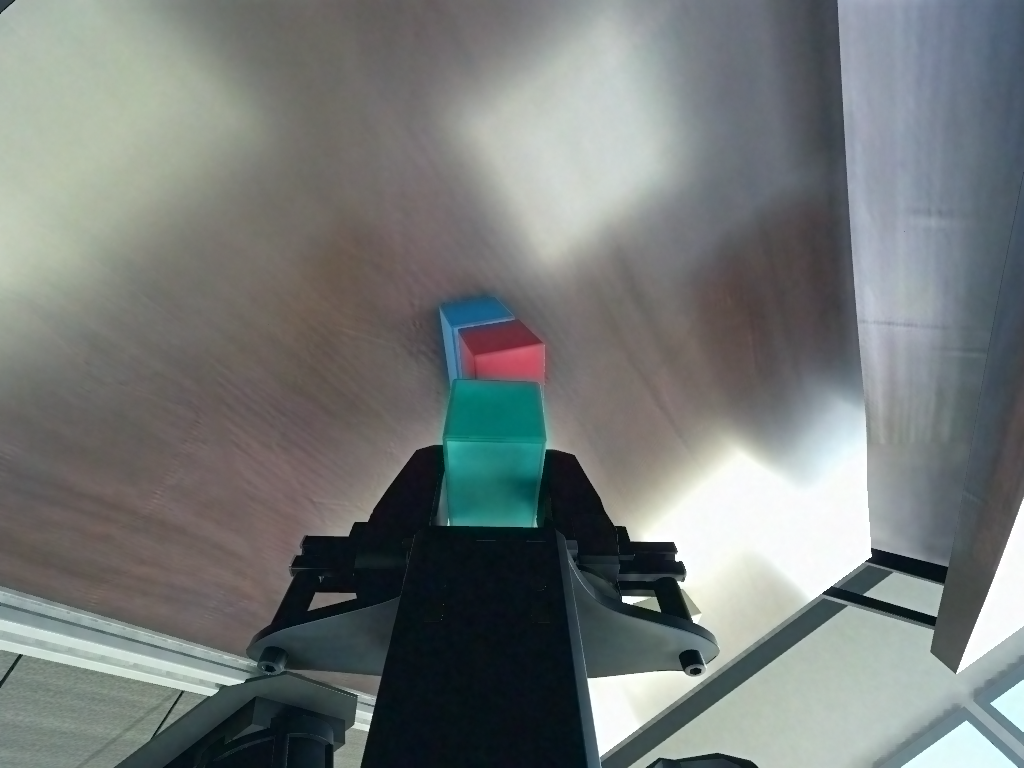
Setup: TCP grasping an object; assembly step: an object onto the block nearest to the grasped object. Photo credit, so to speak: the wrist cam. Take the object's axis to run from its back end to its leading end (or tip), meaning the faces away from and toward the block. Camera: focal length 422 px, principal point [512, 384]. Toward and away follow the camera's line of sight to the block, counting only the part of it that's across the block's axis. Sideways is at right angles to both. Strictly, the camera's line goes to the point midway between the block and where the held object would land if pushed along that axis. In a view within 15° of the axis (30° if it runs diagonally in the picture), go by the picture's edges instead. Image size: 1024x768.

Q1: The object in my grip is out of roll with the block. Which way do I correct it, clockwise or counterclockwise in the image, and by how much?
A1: Counterclockwise, by 2°.
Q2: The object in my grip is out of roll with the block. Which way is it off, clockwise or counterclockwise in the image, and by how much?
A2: Clockwise, by 2°.
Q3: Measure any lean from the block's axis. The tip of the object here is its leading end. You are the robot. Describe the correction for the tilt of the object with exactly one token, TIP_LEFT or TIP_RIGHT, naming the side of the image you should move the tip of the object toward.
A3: TIP_LEFT
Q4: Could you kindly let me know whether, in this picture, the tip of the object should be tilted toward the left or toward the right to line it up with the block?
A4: The tip should be tilted toward the left.
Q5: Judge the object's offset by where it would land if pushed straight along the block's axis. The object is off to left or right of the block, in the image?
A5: Left
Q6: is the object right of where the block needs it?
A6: no
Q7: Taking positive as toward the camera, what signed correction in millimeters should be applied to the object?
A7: -5.2 mm
